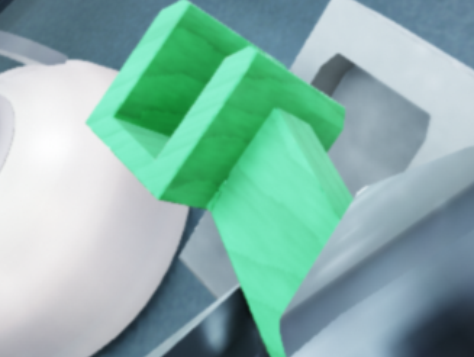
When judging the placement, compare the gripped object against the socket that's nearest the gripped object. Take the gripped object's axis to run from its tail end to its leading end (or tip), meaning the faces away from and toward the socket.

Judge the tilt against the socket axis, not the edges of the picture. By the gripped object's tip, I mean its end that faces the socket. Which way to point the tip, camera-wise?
Toward the camera.
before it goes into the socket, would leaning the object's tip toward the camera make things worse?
no
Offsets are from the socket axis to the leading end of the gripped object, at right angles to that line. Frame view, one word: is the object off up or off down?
up
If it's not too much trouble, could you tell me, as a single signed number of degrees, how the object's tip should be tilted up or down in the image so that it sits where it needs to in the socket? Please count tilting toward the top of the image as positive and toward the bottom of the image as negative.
+10°
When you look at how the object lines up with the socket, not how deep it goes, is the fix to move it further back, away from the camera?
No
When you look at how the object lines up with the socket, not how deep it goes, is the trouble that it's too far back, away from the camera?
Yes
